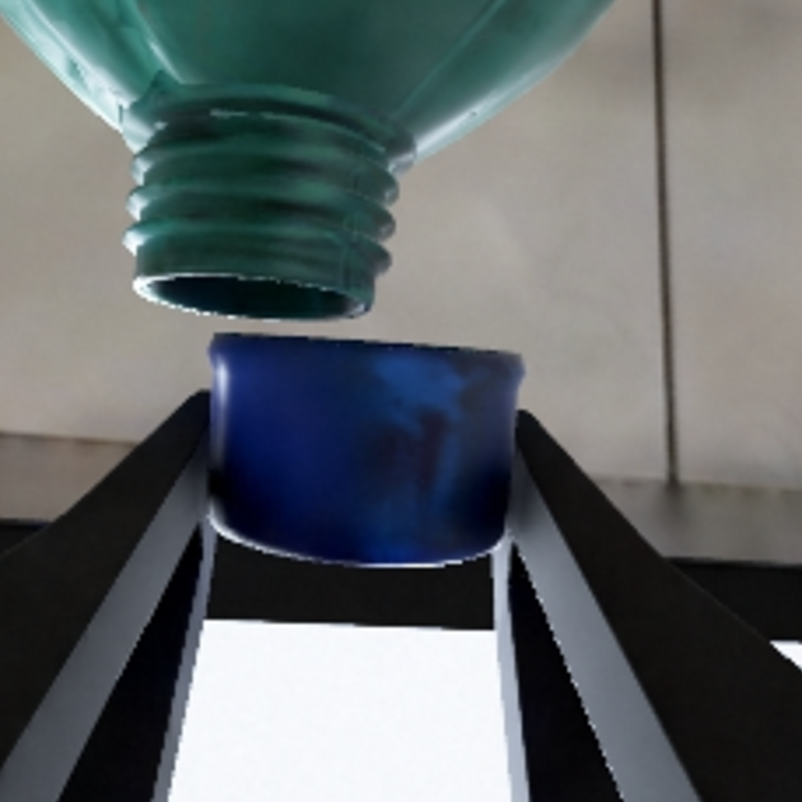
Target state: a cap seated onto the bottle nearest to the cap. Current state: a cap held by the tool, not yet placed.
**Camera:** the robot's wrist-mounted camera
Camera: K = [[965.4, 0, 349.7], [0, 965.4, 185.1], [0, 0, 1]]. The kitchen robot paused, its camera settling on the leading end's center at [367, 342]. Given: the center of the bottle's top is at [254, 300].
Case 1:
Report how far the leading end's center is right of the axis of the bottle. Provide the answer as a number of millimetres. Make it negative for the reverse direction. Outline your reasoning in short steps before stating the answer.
Leading end at [367, 342], bottle at [254, 300]
Gap along the axis ≈ 3.9 mm
Pushed straight on, it lands at [369, 307]
Its miss has a component of 115.6 px right
Scale that way ≈ 8.87 px/mm
Offset = 115.6 / 8.87 = 13.0 mm
Answer: 13.0
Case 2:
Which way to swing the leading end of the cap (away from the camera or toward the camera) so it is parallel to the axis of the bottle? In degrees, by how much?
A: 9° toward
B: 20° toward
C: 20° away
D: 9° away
D
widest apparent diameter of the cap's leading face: 317 px
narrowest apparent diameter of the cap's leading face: 7 px
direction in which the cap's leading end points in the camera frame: [0.07, -0.99, 0.14]
